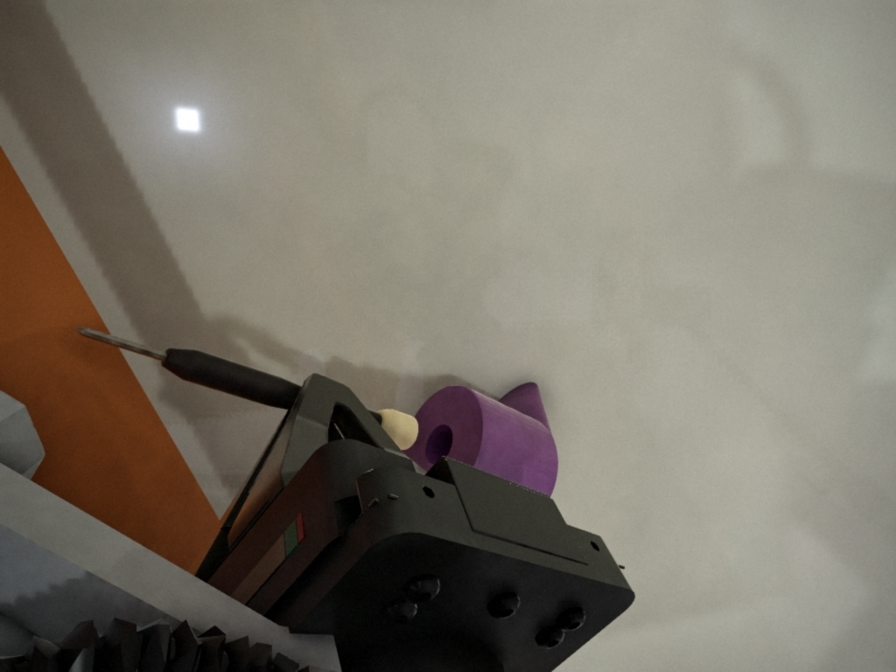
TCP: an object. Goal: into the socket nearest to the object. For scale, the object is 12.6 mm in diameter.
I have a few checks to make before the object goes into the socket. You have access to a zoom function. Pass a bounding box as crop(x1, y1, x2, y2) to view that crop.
crop(380, 380, 490, 490)
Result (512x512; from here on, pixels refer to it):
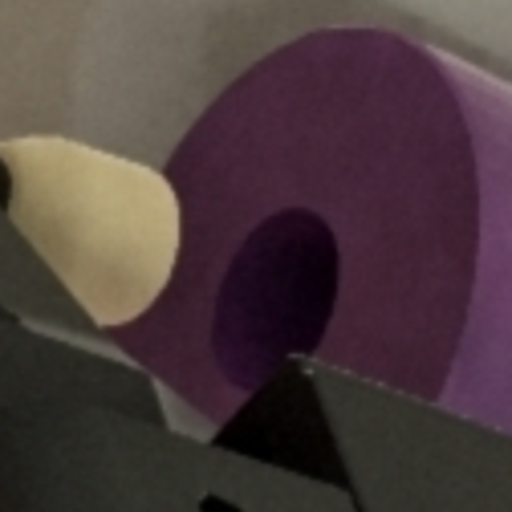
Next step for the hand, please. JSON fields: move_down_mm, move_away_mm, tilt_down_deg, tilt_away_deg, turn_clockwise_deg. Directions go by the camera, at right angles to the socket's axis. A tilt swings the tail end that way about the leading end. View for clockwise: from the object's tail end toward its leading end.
{"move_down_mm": -0.3, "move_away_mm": 0.1, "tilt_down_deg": -3, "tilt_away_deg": 5, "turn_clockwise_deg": 0}
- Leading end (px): x=136, y=249
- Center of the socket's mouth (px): x=274, y=299
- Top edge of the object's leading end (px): x=162, y=173
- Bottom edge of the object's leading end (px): x=109, y=327
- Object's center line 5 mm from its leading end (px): x=88, y=235
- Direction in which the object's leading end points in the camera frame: [0.70, 0.34, 0.62]
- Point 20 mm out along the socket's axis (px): x=83, y=225
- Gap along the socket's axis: 14.6 mm
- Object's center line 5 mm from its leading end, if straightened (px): x=87, y=230
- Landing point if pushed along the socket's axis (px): x=274, y=303
